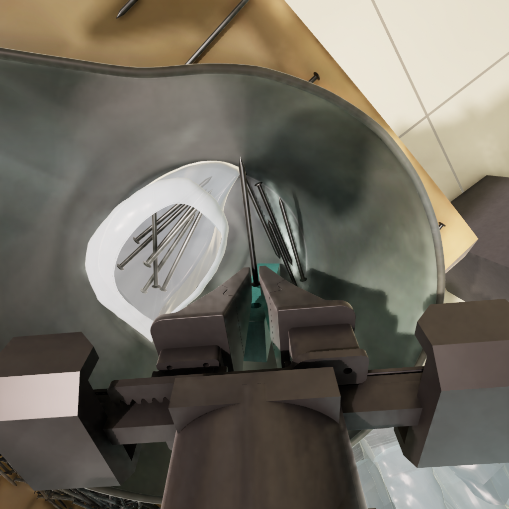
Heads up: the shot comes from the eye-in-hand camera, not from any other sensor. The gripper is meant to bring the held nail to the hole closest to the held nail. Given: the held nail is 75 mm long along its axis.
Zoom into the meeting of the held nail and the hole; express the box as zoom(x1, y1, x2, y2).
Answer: zoom(210, 220, 310, 320)
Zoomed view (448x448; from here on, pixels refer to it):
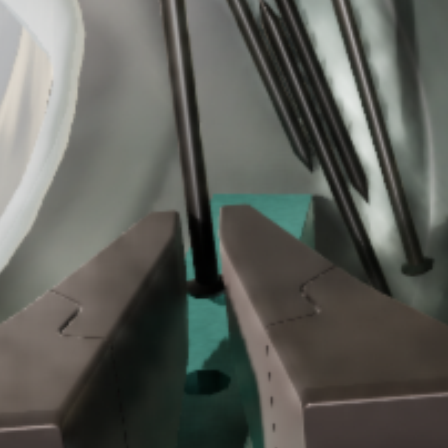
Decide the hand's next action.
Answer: Tilt the held nail's back end 3° to the right, pivoting on its leading end. Shift the held nail 0.2 cm to the left and 0.2 cm toward the viewer. Then slide it straight in.
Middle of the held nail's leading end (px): [208, 290]
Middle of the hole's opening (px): [203, 382]
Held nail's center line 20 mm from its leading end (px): [191, 151]
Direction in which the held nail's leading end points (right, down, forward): [0.12, 0.94, 0.33]
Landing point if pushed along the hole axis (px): [214, 376]
